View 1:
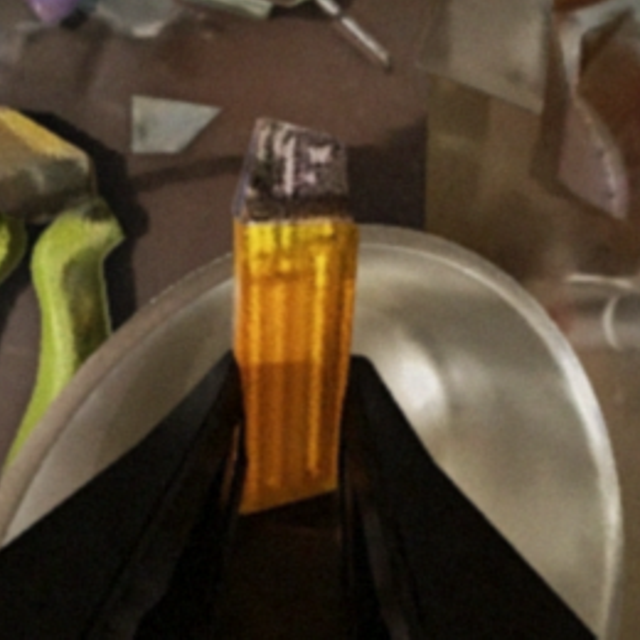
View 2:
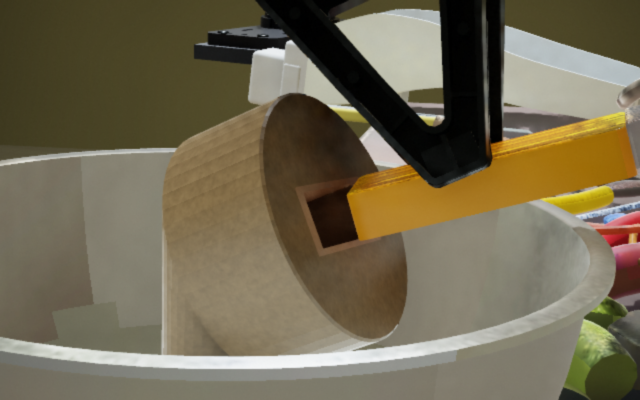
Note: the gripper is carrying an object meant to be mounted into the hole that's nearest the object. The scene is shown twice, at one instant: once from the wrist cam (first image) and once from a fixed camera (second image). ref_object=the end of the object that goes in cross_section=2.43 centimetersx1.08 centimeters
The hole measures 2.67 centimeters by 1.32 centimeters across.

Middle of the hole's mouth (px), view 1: [291, 494]
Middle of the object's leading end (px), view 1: [281, 484]
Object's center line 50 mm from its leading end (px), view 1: [299, 277]
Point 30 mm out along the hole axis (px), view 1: [333, 393]
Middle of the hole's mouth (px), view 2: [339, 214]
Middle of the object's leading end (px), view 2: [356, 207]
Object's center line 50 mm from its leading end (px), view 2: [571, 157]
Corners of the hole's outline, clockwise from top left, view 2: [303, 192], [355, 182], [374, 234], [323, 248]
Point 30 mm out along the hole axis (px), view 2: [454, 169]
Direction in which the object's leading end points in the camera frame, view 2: [-0.94, 0.22, 0.26]
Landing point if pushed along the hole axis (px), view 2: [346, 212]
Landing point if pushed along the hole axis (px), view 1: [277, 493]
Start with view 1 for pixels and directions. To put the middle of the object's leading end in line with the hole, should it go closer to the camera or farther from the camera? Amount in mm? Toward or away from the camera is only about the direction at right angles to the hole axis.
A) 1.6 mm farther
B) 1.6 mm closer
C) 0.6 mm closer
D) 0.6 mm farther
A
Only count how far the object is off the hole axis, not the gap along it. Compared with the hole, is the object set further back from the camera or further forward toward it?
Further forward
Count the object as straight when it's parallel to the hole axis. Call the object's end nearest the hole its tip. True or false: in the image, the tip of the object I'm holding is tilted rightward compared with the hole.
True
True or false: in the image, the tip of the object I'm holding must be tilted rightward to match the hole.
False
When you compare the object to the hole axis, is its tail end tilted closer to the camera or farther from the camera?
Farther
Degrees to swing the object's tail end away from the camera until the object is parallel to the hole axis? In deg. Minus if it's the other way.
-2
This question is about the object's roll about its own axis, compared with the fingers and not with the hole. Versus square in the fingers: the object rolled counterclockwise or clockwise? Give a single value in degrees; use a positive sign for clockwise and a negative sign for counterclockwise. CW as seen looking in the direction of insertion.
-19
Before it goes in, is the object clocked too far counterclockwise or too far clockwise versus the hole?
counterclockwise
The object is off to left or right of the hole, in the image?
Left
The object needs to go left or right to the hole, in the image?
Right
